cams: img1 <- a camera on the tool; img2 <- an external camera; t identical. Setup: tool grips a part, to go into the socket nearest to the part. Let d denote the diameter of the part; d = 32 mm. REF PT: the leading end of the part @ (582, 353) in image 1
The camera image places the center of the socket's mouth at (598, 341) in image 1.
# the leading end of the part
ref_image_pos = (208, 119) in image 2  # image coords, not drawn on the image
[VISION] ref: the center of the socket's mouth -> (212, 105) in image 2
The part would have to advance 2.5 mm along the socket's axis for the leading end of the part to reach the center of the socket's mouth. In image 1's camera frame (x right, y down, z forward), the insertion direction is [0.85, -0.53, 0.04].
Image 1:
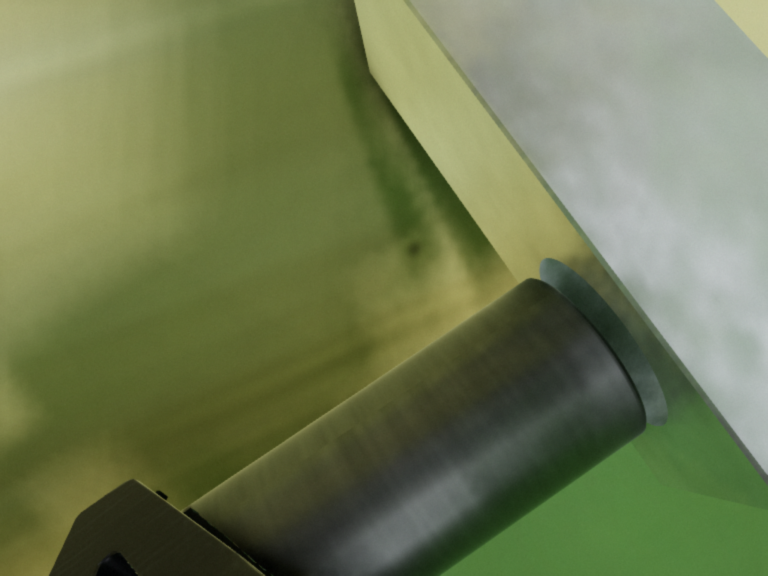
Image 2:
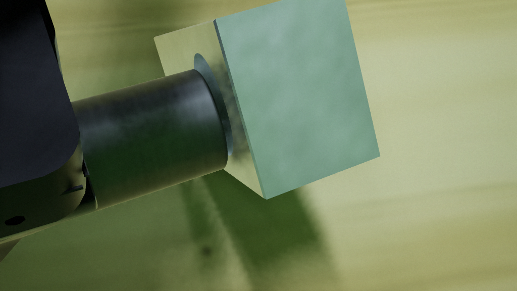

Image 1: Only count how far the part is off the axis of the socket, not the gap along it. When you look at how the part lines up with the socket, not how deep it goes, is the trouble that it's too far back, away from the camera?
Yes
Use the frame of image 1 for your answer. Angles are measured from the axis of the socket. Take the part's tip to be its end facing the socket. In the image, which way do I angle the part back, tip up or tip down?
Tip down
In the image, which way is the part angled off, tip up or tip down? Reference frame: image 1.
Tip up
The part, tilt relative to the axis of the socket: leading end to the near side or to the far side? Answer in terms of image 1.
Far side
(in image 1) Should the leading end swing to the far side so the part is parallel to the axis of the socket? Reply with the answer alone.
No
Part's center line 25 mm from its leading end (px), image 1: (463, 435)
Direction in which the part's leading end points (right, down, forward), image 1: [0.83, -0.55, 0.07]
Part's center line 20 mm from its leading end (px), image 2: (145, 138)
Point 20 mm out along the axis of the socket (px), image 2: (150, 125)
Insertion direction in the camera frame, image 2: [0.91, -0.32, 0.26]
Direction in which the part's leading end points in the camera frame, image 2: [0.91, -0.30, 0.29]
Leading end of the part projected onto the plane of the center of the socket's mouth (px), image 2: (216, 116)
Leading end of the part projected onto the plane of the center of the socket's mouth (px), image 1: (594, 345)
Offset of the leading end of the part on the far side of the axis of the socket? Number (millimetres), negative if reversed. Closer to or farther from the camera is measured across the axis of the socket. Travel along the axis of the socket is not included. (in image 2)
0.3
